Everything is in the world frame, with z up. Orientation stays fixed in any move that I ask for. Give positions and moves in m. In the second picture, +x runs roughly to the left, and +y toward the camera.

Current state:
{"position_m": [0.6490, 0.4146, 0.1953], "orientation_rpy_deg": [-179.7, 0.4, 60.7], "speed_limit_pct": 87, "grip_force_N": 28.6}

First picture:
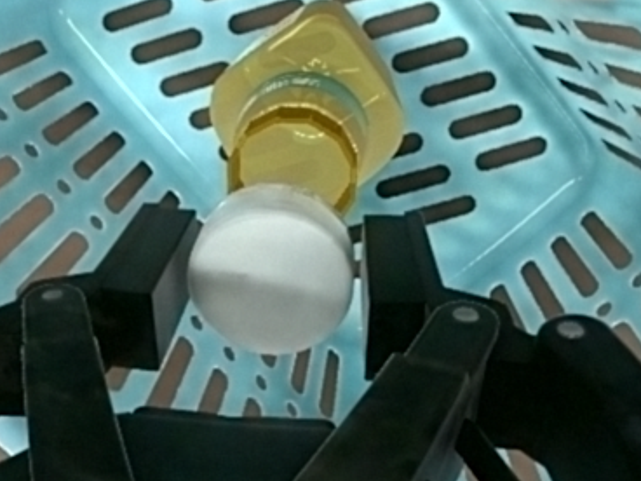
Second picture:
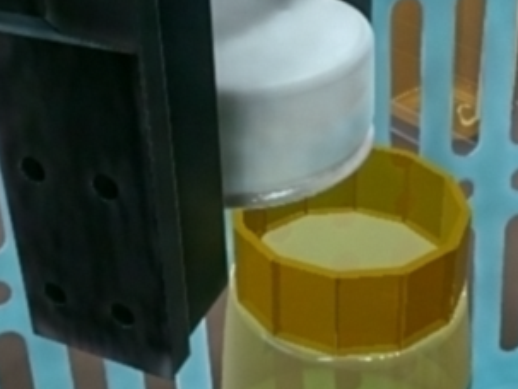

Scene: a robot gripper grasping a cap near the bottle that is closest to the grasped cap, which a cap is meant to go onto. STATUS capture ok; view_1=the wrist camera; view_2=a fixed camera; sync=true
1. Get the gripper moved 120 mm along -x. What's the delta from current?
[-0.1200, 0.0000, 0.0000]
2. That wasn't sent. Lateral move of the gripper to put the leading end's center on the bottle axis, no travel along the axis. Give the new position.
[0.6349, 0.4262, 0.1953]
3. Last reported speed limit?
87%
